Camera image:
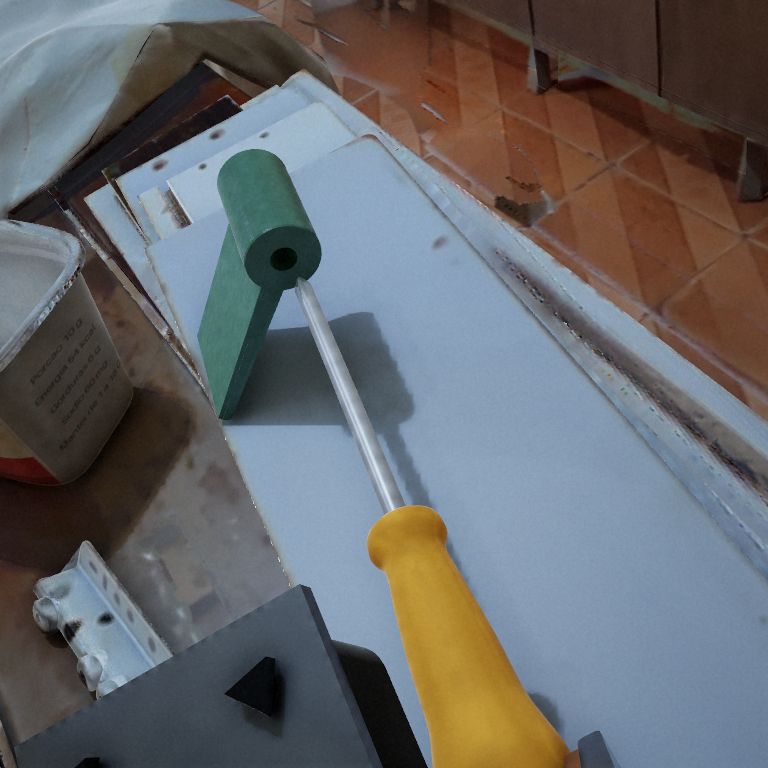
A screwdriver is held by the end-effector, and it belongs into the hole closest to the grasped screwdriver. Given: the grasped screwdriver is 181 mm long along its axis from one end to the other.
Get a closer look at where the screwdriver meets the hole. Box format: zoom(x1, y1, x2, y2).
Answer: zoom(210, 230, 350, 370)
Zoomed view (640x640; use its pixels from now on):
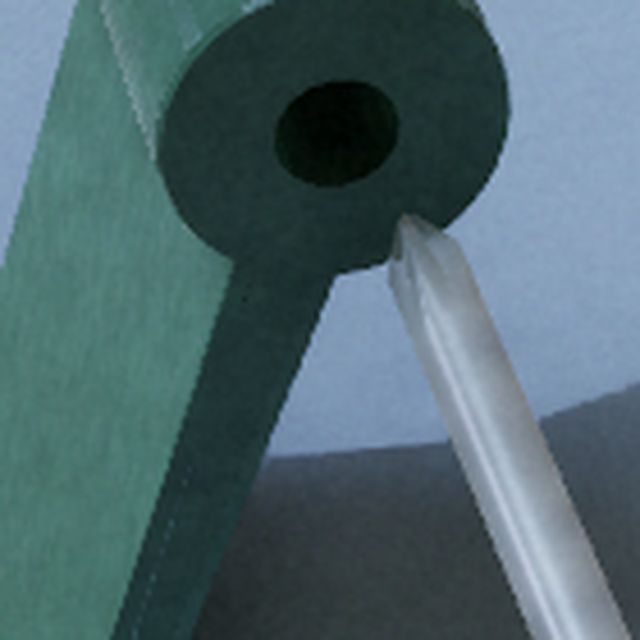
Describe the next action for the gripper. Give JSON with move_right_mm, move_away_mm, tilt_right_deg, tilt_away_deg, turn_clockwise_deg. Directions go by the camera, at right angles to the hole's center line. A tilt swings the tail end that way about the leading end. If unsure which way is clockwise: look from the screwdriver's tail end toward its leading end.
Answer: {"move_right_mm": -1.9, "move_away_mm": -4.9, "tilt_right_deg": 0, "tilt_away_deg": 1, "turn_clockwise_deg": 0}
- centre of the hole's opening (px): [337, 133]
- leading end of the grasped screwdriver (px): [404, 216]
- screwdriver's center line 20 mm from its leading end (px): [489, 420]
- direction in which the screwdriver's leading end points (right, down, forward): [-0.31, -0.66, 0.68]
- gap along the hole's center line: 3.5 mm
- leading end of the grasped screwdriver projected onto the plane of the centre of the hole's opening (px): [390, 181]
